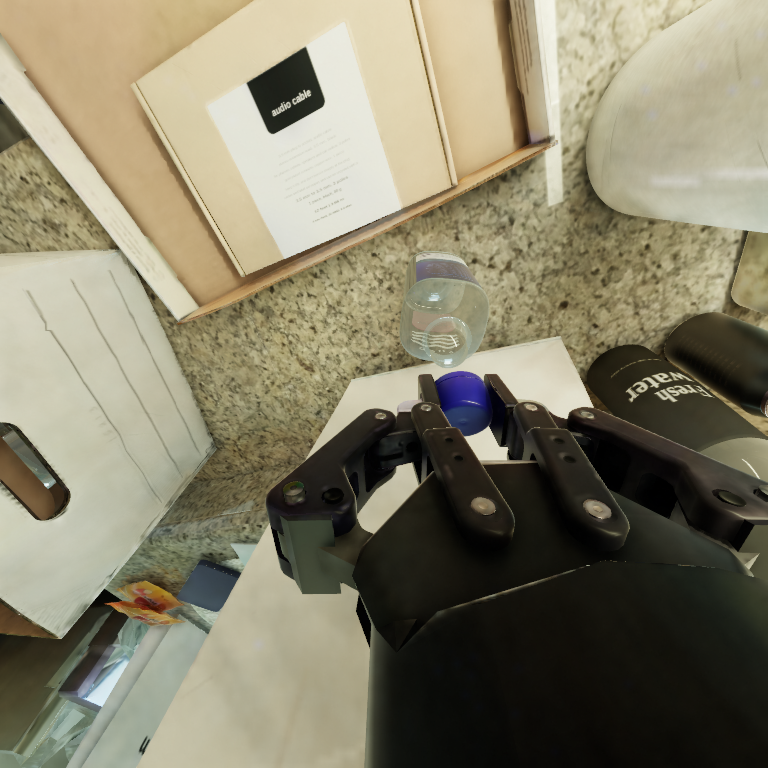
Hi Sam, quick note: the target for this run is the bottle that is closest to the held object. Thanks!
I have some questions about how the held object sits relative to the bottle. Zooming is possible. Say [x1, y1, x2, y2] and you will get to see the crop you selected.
[410, 320, 530, 440]
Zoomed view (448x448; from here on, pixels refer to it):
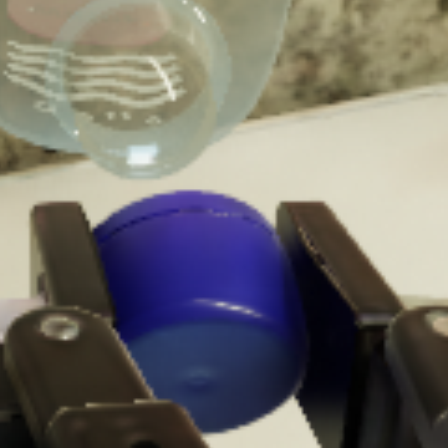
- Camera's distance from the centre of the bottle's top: 20.2 cm
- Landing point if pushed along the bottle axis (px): (150, 140)
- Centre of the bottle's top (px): (146, 121)
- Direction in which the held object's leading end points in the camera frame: [0.02, -0.72, 0.69]
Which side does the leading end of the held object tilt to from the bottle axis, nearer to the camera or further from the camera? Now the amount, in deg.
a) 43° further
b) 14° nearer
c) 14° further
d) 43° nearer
b
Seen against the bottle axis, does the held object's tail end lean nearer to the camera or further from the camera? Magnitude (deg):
14° further
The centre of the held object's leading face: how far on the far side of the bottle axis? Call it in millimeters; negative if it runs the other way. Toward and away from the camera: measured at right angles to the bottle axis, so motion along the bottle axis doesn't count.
3.7
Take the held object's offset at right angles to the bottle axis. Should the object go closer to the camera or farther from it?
Closer
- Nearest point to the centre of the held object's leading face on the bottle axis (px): (170, 237)
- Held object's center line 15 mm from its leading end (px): (191, 340)
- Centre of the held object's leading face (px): (175, 258)
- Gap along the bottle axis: 37.1 mm
